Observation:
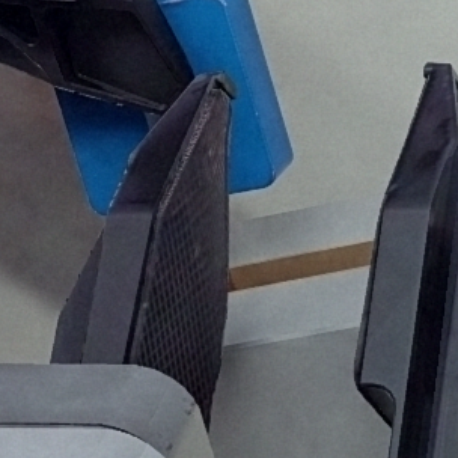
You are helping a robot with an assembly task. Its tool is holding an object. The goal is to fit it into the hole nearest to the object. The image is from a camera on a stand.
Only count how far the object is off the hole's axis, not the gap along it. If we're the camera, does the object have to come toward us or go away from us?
toward us
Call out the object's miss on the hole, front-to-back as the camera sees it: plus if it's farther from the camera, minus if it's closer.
+10.4 mm
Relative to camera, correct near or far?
Near
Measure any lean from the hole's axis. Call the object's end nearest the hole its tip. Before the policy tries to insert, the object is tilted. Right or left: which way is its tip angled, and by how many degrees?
Left, 3 degrees
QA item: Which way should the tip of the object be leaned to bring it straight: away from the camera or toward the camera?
The tip should be leaned 3° away from the camera.
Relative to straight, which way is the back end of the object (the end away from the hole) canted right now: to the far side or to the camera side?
Far side
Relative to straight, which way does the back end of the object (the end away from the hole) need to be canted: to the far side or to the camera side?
Camera side
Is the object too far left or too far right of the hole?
left
